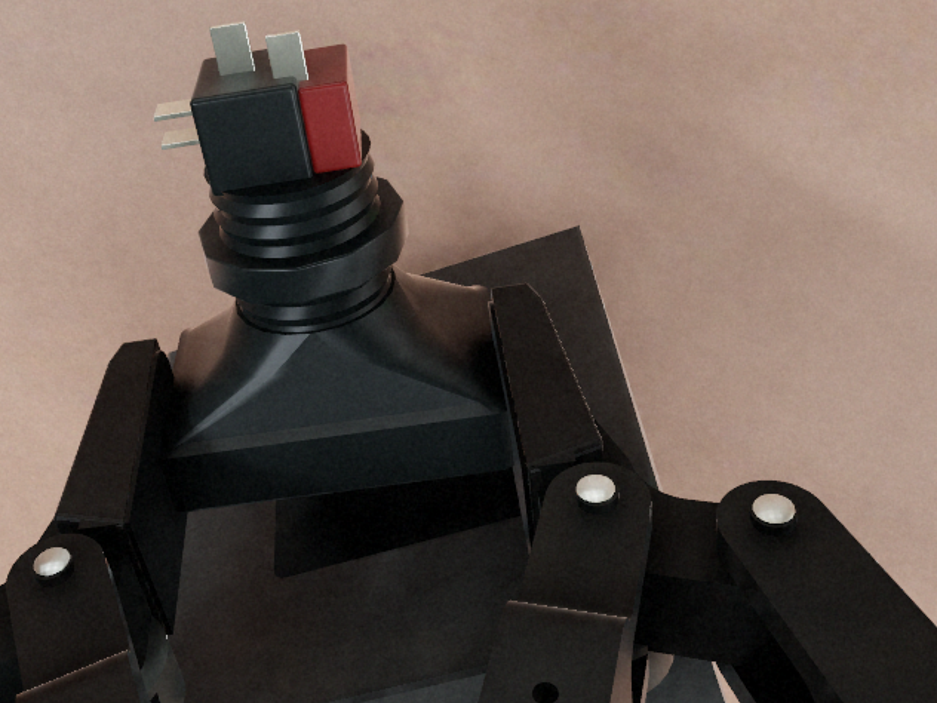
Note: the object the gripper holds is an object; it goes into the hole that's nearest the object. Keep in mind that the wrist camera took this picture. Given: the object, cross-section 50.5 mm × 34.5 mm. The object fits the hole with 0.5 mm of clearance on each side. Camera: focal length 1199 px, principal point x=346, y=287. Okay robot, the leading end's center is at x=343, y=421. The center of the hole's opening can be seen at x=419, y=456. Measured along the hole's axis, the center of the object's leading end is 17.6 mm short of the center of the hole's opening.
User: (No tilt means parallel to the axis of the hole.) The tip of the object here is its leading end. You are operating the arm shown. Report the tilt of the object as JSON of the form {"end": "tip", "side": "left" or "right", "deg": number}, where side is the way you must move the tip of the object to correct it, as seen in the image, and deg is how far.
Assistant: {"end": "tip", "side": "right", "deg": 13}

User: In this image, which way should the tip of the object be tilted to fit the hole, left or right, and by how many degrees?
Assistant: Right, 13 degrees

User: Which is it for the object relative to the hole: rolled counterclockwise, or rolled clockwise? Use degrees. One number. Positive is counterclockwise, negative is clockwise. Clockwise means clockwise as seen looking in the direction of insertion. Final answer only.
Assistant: 1

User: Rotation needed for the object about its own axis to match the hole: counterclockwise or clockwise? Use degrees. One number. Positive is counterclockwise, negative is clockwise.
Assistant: -1

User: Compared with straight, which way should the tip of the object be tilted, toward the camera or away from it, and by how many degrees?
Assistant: Away from the camera, 5°

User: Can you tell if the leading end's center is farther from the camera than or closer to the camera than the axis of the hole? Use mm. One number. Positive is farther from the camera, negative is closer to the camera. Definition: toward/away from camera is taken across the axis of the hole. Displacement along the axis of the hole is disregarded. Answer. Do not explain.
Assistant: -4

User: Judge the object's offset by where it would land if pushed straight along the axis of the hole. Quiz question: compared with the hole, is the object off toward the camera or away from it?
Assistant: Toward it
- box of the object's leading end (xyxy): [171, 338, 519, 517]
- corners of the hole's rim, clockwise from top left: x=278, y=421, x=552, y=341, x=590, y=497, x=273, y=580
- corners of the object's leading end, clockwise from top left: x=196, y=380, x=493, y=338, x=519, y=471, x=171, y=517
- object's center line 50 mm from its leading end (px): x=280, y=126
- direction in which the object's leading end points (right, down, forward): [0.17, 0.85, 0.50]
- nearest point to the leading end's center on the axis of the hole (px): x=383, y=384
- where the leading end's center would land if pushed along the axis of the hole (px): x=381, y=492
